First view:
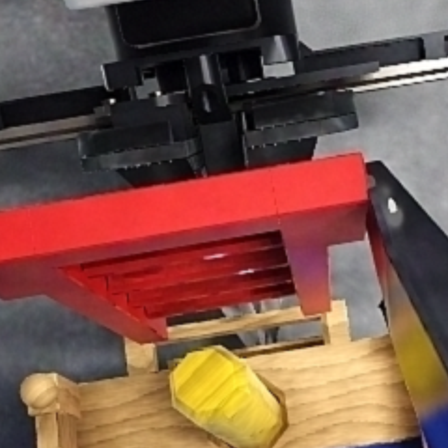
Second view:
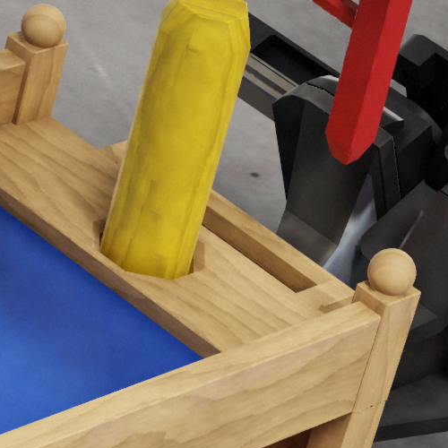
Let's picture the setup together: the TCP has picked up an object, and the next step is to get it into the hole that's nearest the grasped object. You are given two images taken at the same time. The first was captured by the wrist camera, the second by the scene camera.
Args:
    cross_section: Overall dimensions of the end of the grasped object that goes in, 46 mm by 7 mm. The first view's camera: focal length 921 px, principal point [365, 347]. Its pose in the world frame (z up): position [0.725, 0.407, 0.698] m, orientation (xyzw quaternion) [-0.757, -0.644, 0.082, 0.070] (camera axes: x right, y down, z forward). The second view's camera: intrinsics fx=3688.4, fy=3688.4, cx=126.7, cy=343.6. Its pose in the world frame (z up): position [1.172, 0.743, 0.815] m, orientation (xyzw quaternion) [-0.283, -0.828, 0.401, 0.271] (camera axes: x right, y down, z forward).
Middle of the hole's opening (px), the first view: [236, 340]
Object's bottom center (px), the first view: [236, 316]
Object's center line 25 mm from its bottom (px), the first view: [223, 300]
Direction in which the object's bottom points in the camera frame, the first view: [-0.03, 0.11, 0.99]
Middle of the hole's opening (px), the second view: [222, 220]
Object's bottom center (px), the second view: [271, 103]
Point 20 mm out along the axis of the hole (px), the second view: [246, 134]
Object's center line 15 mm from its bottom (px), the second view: [286, 40]
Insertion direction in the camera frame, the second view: [-0.22, 0.82, 0.53]
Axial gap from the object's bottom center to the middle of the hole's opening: 30.1 mm
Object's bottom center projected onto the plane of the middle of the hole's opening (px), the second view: [233, 234]
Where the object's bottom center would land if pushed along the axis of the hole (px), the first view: [254, 343]
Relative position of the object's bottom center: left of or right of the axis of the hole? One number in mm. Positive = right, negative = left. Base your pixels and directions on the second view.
+3.0
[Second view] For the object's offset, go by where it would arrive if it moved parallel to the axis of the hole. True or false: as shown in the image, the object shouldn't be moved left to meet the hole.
False
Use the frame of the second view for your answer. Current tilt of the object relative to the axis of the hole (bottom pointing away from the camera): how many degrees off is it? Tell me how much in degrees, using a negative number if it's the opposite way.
+7
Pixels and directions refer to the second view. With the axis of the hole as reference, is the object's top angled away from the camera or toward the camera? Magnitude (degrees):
7° toward
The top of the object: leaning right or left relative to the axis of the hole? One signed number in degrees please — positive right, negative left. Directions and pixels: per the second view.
-2
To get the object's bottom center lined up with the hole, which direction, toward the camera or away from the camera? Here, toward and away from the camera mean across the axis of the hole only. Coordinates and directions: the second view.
Away
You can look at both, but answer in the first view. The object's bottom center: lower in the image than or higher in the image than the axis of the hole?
Lower
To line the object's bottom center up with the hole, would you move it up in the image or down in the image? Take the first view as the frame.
Up
